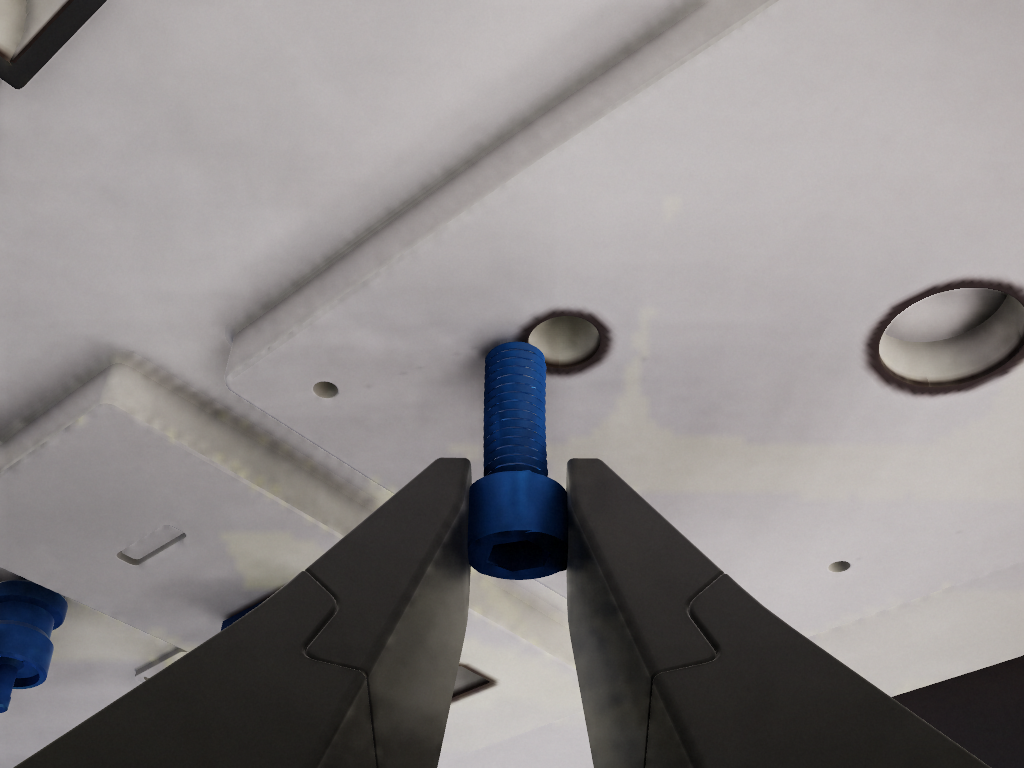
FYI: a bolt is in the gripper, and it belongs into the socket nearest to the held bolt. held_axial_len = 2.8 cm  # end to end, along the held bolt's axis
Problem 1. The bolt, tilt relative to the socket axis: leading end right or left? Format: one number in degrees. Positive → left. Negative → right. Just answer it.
+1
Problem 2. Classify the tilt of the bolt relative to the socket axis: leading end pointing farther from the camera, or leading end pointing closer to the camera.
closer
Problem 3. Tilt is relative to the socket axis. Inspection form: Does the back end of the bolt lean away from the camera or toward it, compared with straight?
The back end leans 6° away from the camera.
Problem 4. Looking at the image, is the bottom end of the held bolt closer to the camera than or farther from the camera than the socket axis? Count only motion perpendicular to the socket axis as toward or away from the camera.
farther
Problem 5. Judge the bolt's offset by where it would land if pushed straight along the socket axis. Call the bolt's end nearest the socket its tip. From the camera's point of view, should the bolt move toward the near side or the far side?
Toward the near side.
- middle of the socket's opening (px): [563, 343]
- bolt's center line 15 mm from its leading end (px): [516, 460]
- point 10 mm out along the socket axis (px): [565, 403]
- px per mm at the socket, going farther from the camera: 5.4
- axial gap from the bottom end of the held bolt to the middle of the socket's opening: 1.2 mm
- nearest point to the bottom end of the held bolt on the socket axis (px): [563, 350]
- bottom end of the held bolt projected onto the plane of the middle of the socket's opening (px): [515, 353]
